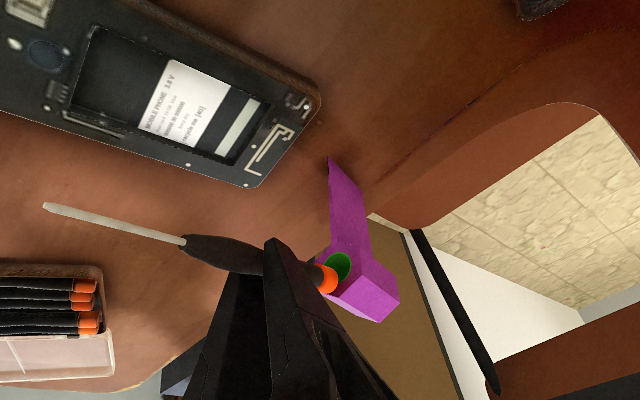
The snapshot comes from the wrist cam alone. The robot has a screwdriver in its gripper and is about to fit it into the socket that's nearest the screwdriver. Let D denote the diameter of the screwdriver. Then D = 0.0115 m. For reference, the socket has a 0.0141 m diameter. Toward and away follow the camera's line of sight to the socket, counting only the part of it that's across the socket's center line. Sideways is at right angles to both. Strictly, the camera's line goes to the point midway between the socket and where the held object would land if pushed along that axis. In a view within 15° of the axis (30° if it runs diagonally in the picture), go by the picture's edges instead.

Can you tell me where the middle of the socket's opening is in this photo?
(336, 268)
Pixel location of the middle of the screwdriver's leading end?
(327, 280)
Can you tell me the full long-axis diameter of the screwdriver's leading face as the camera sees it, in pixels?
27 px
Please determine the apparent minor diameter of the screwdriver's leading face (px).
23 px
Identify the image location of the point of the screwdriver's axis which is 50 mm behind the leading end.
(259, 262)
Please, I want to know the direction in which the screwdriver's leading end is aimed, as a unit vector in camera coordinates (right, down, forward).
[0.48, 0.28, 0.83]
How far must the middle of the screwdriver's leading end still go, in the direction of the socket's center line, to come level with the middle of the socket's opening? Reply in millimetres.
3.4 mm
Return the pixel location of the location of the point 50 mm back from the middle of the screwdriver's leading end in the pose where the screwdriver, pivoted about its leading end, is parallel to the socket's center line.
(253, 232)
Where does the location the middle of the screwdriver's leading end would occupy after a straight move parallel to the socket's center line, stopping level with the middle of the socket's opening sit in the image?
(331, 283)
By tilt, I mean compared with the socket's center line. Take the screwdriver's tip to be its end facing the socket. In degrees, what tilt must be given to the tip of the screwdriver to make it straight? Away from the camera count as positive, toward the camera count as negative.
-12°
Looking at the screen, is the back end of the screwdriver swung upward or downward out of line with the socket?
downward
